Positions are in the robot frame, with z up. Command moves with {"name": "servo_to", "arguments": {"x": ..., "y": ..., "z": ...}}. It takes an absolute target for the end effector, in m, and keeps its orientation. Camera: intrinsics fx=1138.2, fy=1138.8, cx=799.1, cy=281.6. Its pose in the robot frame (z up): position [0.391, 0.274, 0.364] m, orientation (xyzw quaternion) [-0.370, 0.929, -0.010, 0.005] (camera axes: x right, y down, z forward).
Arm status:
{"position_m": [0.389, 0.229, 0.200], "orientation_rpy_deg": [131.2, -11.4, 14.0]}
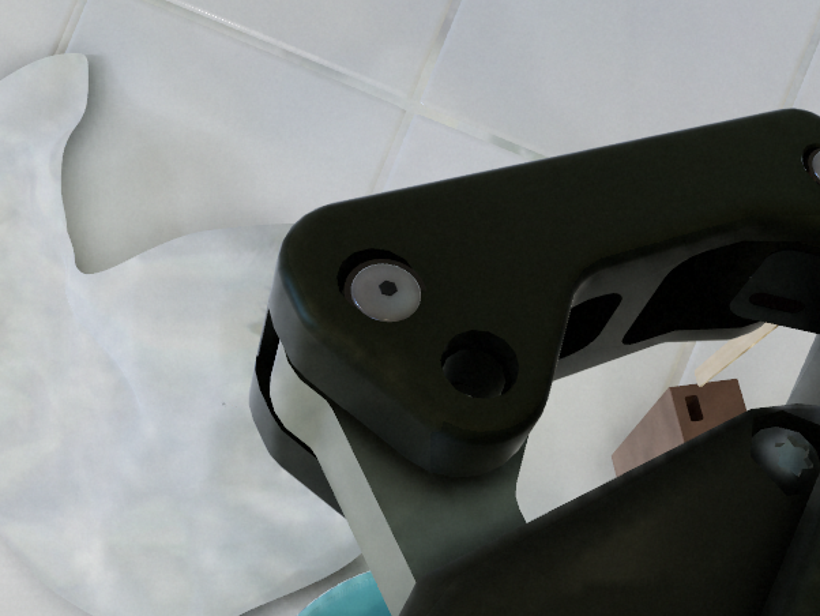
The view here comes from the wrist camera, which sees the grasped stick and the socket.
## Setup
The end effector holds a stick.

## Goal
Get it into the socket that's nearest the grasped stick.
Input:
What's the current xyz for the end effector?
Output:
[0.389, 0.229, 0.200]
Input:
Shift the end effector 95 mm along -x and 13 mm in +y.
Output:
{"name": "servo_to", "arguments": {"x": 0.294, "y": 0.242, "z": 0.200}}
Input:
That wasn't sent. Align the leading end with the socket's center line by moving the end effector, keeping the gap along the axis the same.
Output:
{"name": "servo_to", "arguments": {"x": 0.384, "y": 0.229, "z": 0.200}}
